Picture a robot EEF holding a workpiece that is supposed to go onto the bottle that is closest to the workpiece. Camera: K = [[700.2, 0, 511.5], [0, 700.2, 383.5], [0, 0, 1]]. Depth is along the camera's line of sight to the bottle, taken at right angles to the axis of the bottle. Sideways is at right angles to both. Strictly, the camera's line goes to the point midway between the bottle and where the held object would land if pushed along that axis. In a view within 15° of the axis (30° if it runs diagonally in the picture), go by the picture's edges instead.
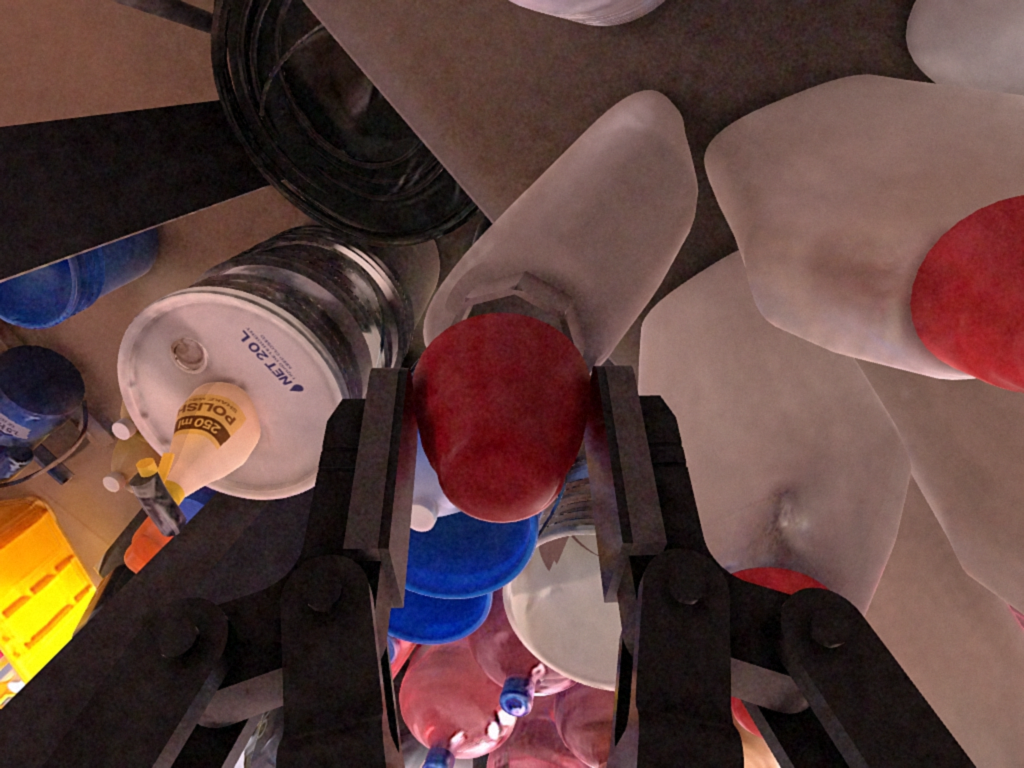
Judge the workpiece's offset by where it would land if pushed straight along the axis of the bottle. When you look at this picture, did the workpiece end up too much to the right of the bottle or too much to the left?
right
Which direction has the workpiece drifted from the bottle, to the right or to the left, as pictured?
It has drifted to the right.
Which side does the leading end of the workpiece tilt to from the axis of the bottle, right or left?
Left
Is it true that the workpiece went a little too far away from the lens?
Yes
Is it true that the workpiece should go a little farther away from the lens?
No
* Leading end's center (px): (501, 393)
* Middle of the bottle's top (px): (509, 354)
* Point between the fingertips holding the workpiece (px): (501, 421)
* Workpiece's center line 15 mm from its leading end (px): (501, 435)
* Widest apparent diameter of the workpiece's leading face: 179 px
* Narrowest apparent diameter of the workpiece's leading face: 155 px
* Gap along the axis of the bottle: 8.2 mm
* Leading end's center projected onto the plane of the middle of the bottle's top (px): (509, 375)
